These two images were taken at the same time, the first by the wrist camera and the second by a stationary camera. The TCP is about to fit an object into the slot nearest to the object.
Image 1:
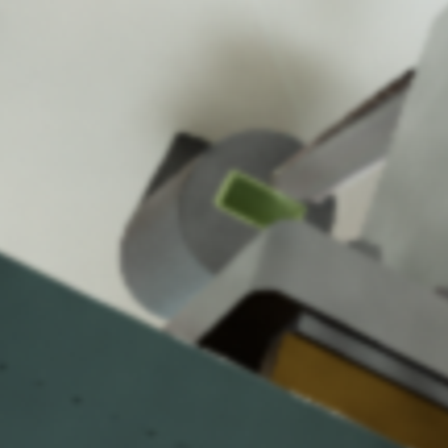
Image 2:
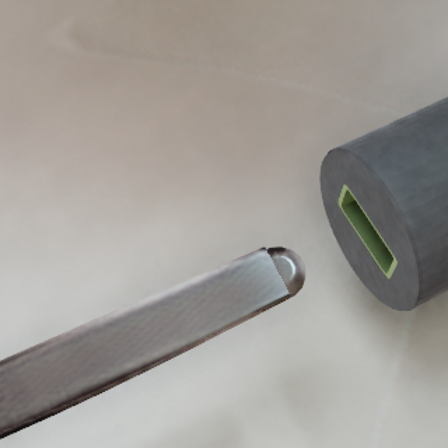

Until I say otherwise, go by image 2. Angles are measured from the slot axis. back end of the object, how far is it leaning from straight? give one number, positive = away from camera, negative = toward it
+8°
